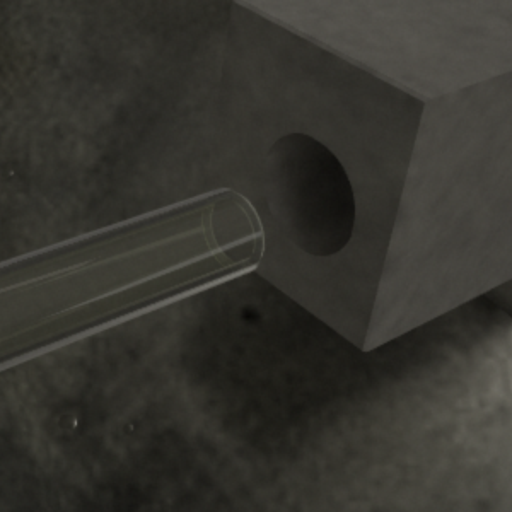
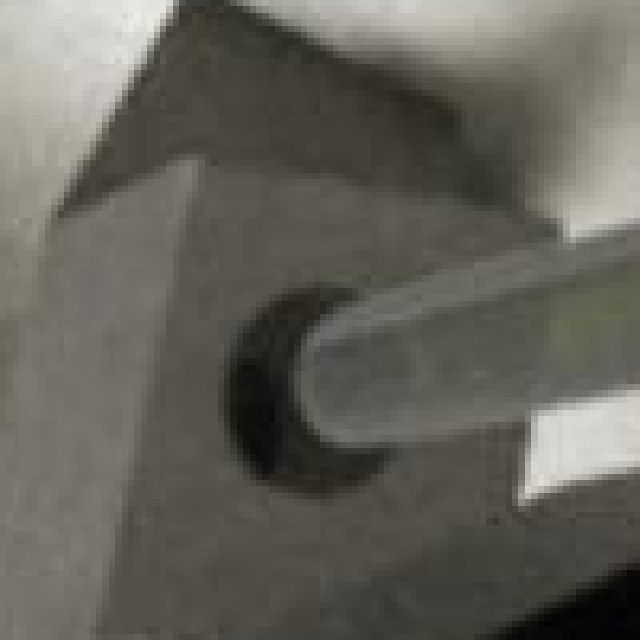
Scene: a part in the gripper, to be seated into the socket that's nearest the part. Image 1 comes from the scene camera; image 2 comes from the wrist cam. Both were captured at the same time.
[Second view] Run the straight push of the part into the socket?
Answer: Yes. It's lined up and straight, so slide it straight in.
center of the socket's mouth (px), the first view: [307, 195]
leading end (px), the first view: [235, 229]
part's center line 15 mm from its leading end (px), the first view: [134, 266]
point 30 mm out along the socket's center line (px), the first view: [116, 269]
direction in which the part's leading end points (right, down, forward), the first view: [0.80, -0.26, 0.54]
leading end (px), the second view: [360, 375]
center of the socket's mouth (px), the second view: [320, 390]
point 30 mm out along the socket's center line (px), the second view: [463, 346]
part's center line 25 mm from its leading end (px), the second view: [485, 344]
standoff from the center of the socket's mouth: 13.7 mm
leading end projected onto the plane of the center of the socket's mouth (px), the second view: [298, 395]
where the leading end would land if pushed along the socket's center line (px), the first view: [318, 197]
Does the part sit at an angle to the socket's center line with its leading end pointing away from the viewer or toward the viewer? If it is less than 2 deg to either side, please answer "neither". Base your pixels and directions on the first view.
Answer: neither
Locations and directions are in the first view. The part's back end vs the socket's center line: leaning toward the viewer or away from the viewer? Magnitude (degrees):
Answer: toward, 1 deg
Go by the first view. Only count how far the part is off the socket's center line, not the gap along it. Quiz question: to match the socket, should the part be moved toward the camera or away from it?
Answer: Away from it
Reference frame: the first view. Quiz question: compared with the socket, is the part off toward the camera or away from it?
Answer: Toward it
